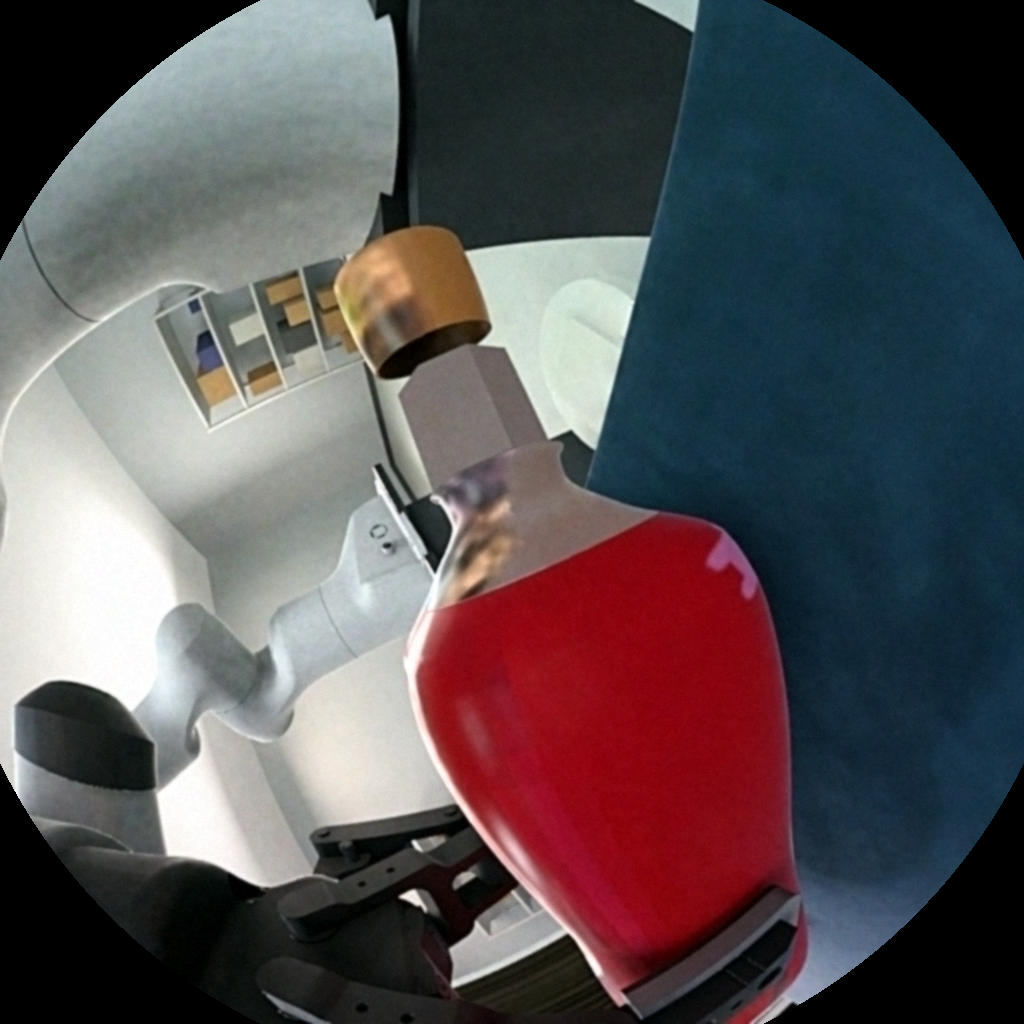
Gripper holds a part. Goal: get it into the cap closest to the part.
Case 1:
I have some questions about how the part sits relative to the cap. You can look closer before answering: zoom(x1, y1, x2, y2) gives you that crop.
zoom(220, 170, 790, 740)
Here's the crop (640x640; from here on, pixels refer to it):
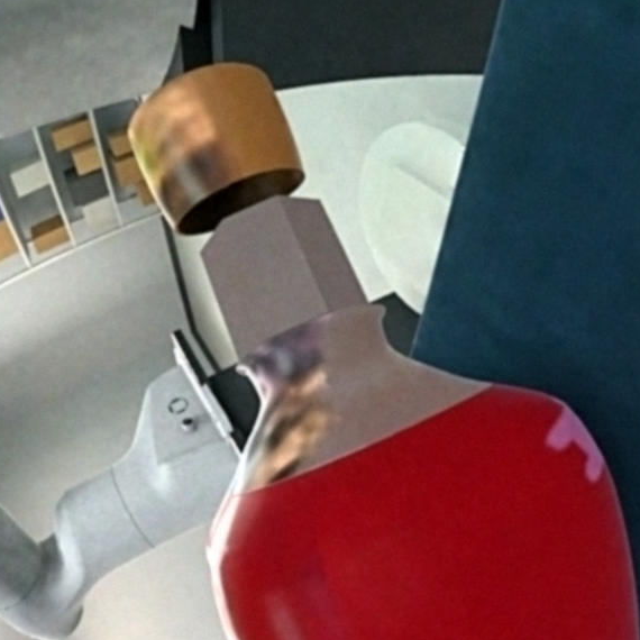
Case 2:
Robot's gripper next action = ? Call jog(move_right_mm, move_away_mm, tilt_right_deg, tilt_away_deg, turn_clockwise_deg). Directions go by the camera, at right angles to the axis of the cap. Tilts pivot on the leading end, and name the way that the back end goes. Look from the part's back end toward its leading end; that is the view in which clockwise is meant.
jog(-1.8, 3.4, 1, 16, 0)
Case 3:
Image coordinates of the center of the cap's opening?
(240, 203)
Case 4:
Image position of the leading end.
(264, 235)
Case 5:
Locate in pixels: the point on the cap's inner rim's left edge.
(179, 232)
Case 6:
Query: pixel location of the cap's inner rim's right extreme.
(302, 177)
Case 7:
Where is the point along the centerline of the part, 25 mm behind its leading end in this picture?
(316, 357)
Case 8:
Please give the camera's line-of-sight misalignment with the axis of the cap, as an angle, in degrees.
73.4°
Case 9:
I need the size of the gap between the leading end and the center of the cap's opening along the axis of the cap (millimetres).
8.6 mm
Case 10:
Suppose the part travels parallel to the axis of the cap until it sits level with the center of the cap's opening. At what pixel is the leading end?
(246, 195)
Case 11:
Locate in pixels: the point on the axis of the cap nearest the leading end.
(257, 242)
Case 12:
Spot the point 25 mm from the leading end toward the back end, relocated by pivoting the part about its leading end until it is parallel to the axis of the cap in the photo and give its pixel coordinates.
(318, 357)
